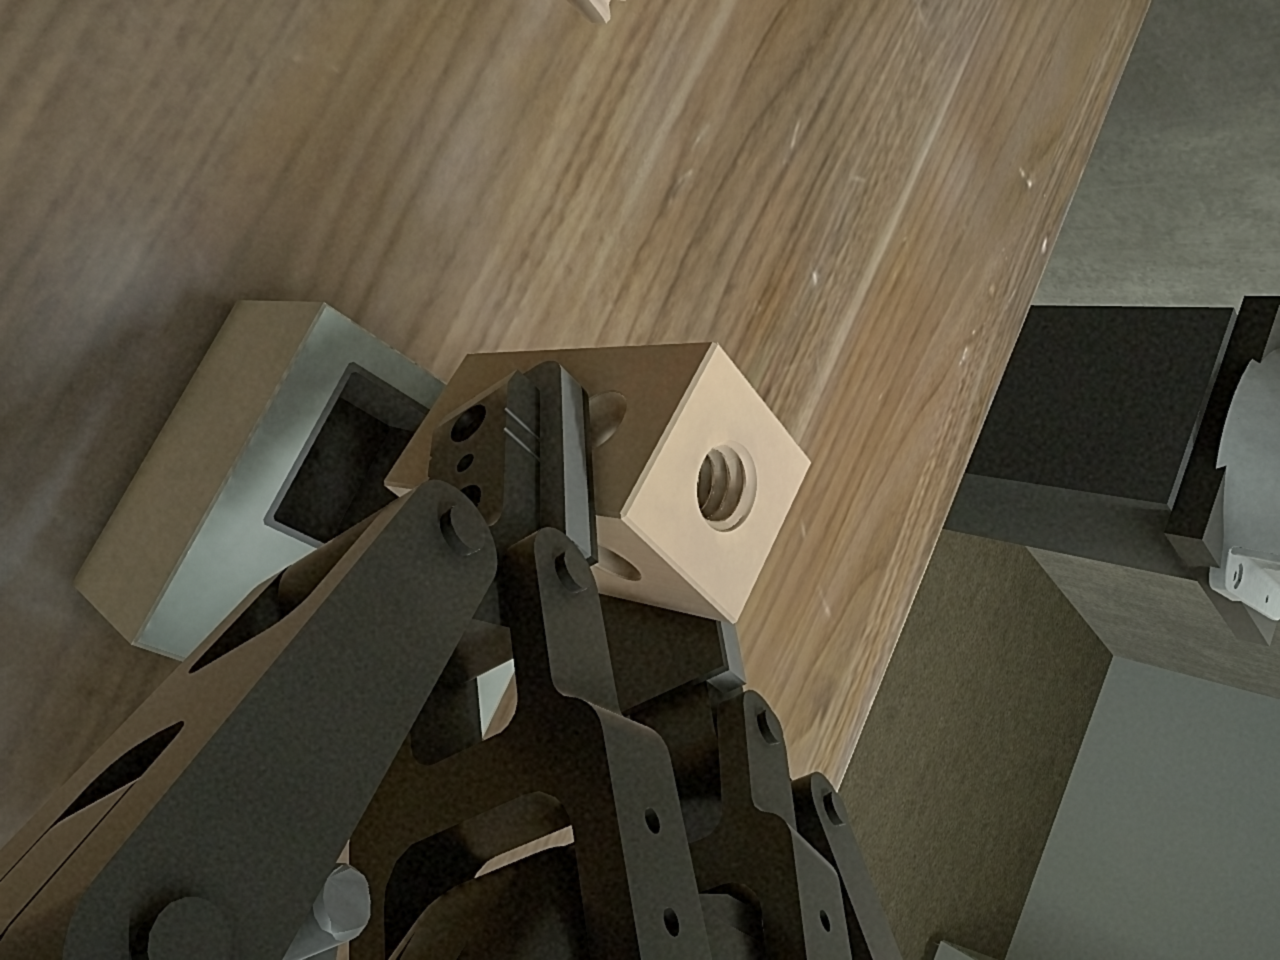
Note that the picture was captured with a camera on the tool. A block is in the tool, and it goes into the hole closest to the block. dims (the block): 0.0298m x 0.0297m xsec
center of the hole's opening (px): [381, 480]
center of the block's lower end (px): [479, 462]
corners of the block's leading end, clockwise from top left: [466, 351], [564, 445], [492, 569], [380, 483]
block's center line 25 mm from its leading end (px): [564, 470]
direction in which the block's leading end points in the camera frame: [-0.70, -0.07, 0.71]
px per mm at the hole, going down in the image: 5.3
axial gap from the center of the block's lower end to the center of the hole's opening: 12.5 mm
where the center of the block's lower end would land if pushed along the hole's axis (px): [446, 454]
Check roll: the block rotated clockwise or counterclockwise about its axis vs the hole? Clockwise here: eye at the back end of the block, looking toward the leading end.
clockwise
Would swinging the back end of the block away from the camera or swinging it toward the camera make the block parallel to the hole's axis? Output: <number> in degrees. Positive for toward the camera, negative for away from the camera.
1
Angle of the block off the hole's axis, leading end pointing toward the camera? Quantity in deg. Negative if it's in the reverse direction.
1
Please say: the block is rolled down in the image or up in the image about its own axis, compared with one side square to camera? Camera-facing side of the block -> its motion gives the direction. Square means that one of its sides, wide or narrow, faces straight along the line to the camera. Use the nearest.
up
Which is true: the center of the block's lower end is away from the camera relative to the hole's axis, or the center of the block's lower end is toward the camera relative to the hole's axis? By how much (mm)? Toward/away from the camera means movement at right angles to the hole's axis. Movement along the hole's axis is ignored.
away, 12.0 mm
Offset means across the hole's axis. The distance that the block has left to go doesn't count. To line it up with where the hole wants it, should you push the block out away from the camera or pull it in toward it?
Pull in
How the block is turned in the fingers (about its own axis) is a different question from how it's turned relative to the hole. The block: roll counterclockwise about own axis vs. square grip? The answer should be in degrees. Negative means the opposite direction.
-1
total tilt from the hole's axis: 5°
